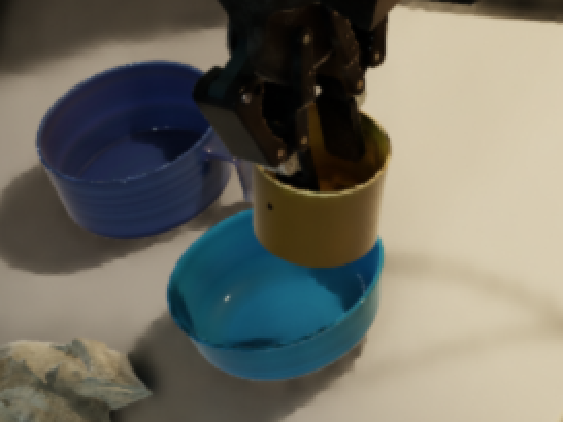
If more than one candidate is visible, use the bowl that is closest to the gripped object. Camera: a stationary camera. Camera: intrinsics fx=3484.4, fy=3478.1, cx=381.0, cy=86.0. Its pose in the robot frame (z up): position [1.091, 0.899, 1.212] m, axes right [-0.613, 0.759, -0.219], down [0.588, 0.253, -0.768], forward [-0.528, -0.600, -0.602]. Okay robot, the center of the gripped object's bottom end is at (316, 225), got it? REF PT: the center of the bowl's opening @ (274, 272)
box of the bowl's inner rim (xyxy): [170, 201, 378, 346]
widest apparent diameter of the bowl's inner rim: 214 px
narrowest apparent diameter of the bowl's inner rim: 135 px
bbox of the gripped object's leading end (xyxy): [253, 183, 378, 269]
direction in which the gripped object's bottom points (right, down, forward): [-0.04, 0.75, 0.66]
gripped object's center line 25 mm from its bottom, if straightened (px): (304, 189)
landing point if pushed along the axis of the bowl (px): (334, 284)

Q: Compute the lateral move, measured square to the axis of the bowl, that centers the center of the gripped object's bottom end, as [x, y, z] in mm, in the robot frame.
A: [6.7, -36.5, 0.0]

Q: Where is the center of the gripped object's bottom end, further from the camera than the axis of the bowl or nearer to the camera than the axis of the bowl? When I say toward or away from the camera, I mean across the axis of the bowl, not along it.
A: nearer

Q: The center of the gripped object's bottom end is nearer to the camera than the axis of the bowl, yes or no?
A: yes

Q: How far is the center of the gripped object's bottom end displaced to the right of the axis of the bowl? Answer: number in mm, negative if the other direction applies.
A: 28.1

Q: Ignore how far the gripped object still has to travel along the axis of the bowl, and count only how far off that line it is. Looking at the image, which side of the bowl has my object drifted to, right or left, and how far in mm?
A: Right, 28.1 mm

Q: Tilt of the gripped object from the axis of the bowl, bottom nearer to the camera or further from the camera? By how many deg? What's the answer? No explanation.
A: 6.5 deg further

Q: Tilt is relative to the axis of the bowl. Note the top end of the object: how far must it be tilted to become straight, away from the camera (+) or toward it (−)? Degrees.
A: 6.5°

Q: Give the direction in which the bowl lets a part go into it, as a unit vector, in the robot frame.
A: [0.00, 0.00, -1.00]

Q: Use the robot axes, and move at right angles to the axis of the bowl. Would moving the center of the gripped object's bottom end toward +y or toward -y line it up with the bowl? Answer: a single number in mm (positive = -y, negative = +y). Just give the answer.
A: 36.5

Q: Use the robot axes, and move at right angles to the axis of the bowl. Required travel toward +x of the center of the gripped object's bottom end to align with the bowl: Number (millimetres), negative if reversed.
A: 6.7
